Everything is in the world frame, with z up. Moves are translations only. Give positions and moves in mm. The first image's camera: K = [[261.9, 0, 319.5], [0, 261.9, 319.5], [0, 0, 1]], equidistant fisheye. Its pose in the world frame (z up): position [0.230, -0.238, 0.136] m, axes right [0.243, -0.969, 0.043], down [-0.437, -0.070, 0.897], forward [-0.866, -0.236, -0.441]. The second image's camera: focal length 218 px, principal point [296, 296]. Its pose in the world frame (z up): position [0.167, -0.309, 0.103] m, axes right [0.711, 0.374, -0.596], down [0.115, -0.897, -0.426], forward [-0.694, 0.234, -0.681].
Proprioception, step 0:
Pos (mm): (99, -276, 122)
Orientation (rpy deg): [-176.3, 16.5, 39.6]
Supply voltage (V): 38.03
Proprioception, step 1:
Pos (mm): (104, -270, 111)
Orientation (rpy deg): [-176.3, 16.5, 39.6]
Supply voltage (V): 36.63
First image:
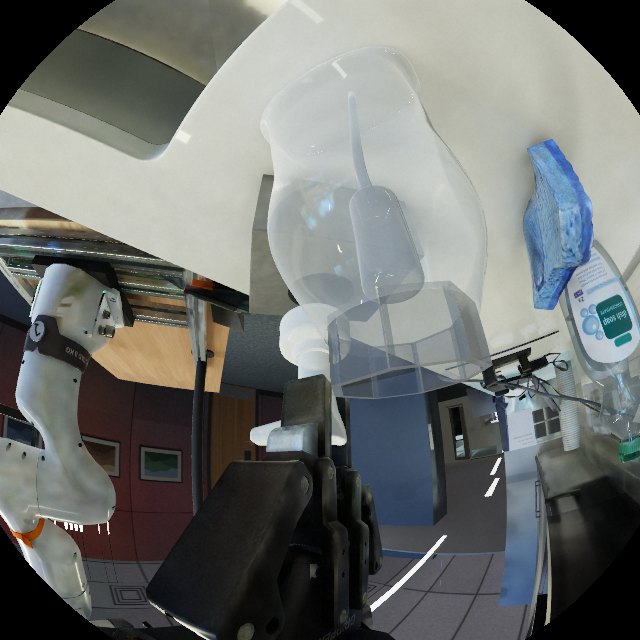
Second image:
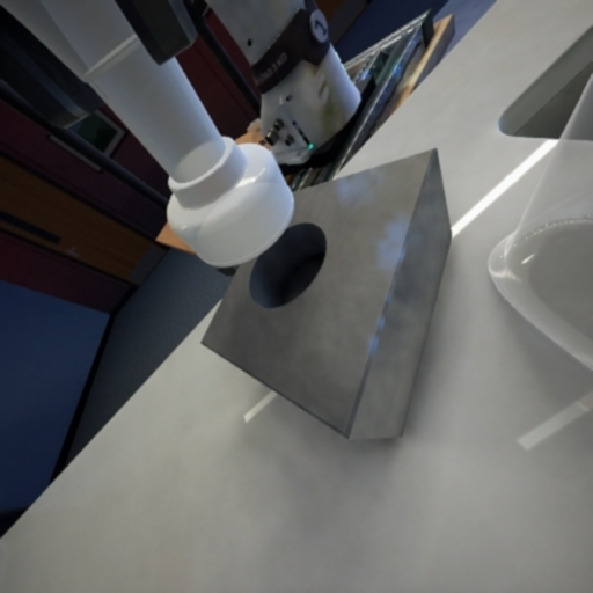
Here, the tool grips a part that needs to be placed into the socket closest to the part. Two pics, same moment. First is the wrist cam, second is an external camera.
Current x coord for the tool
104 mm
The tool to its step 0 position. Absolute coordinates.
(99, -276, 122)
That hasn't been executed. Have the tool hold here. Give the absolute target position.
(104, -270, 111)
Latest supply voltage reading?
36.63 V
